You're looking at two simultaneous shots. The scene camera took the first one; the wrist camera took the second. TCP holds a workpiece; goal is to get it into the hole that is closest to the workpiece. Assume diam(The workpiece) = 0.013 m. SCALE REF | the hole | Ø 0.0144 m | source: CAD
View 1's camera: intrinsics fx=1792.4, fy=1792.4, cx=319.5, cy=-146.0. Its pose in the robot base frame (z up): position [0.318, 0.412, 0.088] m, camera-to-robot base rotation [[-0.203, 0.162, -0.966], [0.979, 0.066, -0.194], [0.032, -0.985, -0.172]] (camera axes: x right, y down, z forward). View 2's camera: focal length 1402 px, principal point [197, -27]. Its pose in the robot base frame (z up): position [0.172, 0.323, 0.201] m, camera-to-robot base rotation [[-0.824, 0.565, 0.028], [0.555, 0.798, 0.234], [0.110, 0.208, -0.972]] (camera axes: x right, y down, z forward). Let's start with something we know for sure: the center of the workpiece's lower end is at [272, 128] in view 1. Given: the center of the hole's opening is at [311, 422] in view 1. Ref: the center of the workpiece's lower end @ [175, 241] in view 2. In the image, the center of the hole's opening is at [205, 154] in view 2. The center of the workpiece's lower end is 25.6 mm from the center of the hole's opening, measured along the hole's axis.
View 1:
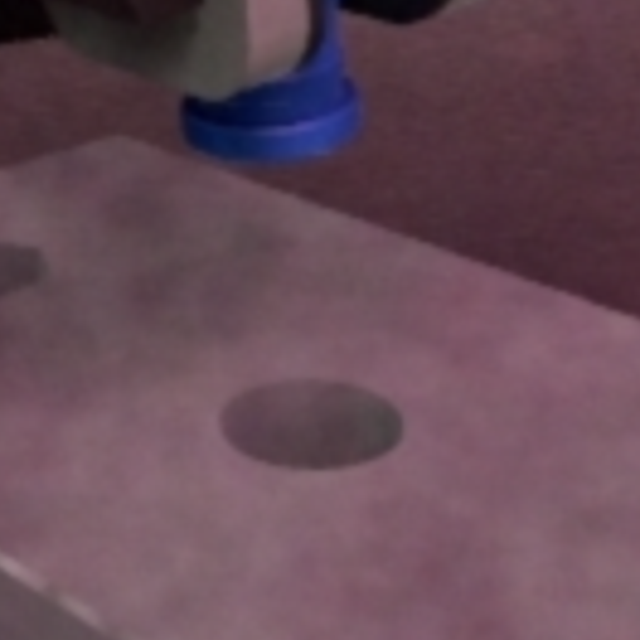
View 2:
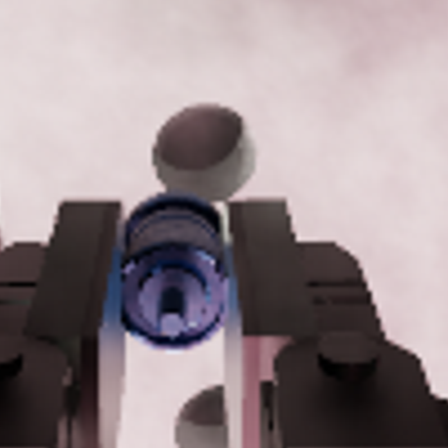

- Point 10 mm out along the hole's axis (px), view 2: [214, 180]

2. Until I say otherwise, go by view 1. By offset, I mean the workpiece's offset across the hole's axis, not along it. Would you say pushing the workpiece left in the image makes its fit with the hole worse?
Yes

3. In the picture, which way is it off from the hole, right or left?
left
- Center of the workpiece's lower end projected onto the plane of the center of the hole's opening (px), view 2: [157, 167]

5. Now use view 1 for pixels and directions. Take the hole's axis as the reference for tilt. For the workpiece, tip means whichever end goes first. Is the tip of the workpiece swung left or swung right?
It's swung right.
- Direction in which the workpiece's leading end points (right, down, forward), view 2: [0.00, -0.19, 0.98]
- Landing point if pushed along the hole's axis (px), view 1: [262, 457]

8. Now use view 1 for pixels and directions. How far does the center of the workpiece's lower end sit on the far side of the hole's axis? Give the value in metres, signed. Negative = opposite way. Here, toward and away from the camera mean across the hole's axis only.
-0.0056

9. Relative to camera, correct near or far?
Far
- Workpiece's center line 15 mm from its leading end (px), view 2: [172, 294]
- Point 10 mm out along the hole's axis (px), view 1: [315, 301]
